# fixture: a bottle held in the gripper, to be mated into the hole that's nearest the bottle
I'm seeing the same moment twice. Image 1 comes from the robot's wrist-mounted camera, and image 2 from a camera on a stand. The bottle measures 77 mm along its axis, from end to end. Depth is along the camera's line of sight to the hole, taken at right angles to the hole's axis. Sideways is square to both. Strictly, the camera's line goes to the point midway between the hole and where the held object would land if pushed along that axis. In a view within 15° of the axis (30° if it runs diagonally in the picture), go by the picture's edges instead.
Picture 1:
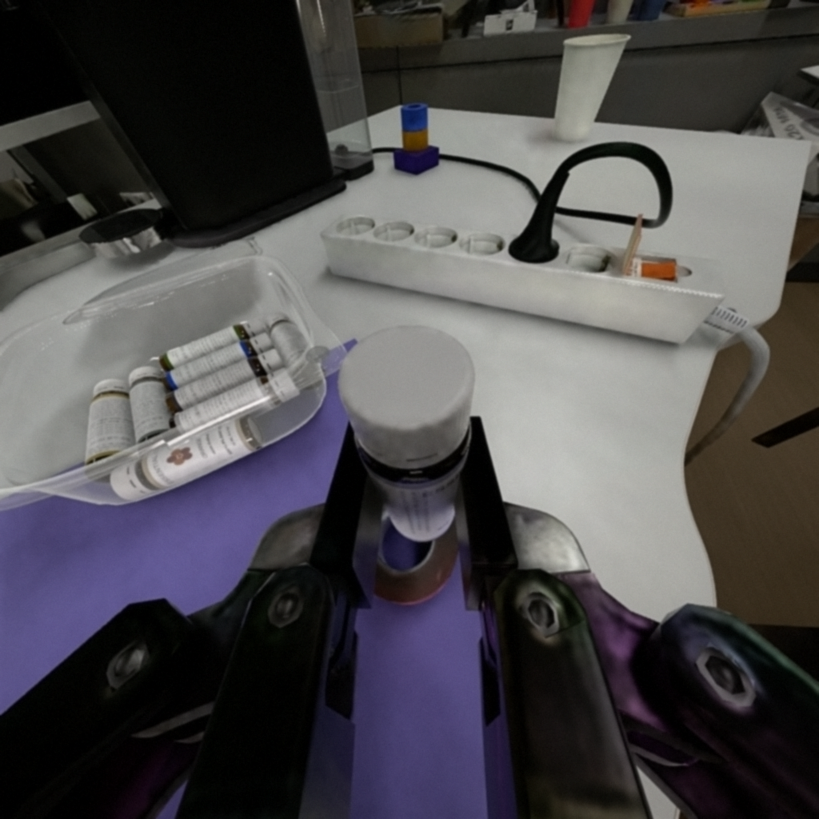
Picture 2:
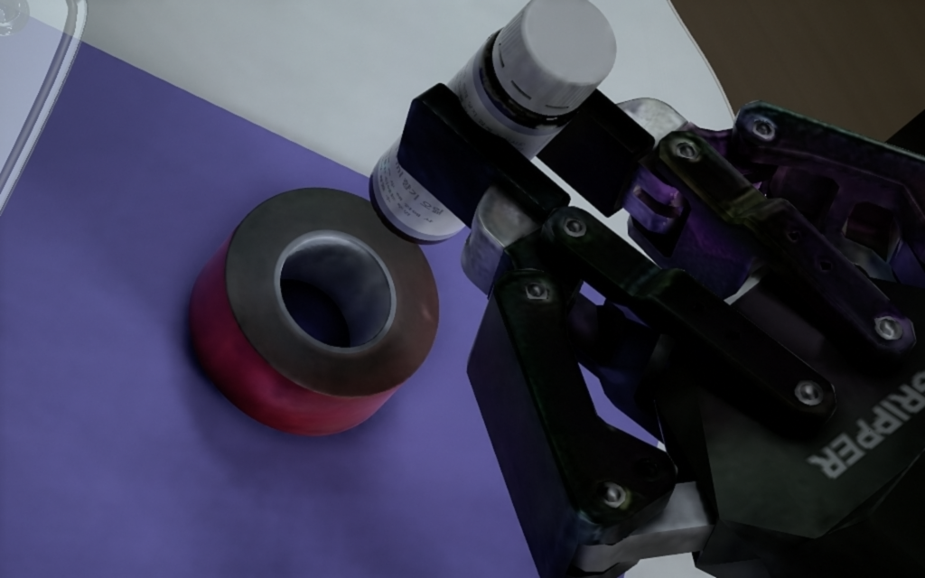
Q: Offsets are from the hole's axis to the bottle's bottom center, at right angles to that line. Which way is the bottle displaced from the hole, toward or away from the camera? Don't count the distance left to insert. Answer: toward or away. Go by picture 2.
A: away
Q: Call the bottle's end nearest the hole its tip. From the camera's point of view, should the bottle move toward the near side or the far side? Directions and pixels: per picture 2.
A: Toward the near side.
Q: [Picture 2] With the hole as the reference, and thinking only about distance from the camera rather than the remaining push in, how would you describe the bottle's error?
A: Further from the camera than the target
